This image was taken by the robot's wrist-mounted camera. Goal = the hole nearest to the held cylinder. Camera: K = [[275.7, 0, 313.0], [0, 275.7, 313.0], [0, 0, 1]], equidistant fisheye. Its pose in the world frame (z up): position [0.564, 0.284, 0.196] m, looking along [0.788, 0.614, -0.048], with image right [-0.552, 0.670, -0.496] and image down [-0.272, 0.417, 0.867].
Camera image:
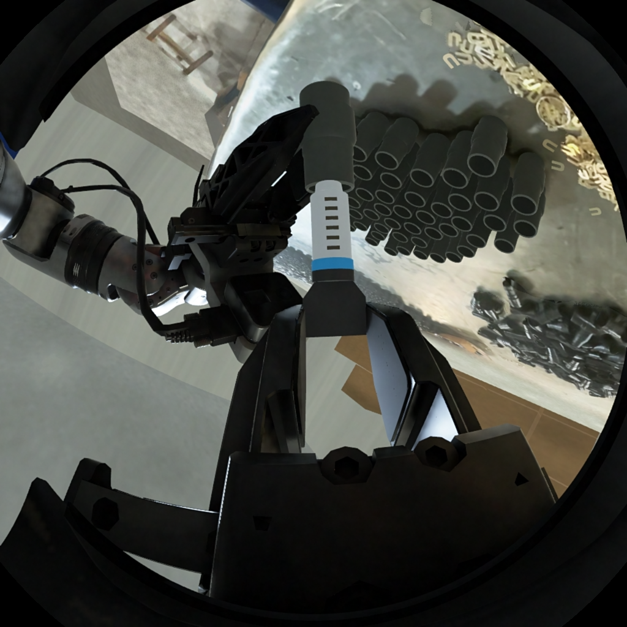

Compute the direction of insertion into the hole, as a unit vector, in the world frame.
[0.15, -0.55, -0.82]

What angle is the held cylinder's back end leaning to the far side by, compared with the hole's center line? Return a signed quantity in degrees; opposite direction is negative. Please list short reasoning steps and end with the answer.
If it were straight, the held cylinder would be seen about 74° from end-on
It's seen about 67° from end-on
Its back end leans 74 - 67 = 7° to the near side, so its leading end points to the far side
=> -7

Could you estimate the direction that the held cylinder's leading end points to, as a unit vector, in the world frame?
[0.25, -0.48, -0.84]

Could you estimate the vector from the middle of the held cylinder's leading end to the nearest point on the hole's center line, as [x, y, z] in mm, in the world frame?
[8.1, 6.4, -2.8]

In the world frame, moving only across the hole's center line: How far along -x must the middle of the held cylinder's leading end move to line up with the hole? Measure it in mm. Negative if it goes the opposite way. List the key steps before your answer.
Move right ≈ 0.5 mm, along [-0.60, 0.61, -0.52]
Move to the far side ≈ 10.7 mm, along [0.78, 0.57, -0.24]
x: 0.5 × -0.6 + 10.7 × 0.78 = 8.0 mm
=> -8.0

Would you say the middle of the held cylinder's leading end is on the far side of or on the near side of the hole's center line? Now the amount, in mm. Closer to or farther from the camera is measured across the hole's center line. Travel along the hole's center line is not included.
Near side, 10.7 mm

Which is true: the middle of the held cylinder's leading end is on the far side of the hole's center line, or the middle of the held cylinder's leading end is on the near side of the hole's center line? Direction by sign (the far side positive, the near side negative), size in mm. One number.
-10.7

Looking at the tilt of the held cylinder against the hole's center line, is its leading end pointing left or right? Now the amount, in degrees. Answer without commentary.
0°

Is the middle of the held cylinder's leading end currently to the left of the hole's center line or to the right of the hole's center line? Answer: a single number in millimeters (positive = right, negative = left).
-0.5

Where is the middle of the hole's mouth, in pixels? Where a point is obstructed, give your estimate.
(329, 189)

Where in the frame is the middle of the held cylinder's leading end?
(328, 185)

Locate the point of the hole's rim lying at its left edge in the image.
(308, 190)

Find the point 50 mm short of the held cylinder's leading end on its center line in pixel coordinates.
(334, 314)

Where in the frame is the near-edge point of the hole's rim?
(329, 182)

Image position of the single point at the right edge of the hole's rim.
(351, 188)

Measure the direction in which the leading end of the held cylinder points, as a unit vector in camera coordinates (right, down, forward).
[-0.04, -1.00, -0.05]

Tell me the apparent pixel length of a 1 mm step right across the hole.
2.4

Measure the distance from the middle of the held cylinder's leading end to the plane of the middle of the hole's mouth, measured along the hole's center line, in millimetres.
1.3 mm

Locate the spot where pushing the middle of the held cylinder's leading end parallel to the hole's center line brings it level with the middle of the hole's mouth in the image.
(328, 181)

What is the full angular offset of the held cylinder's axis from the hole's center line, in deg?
7°
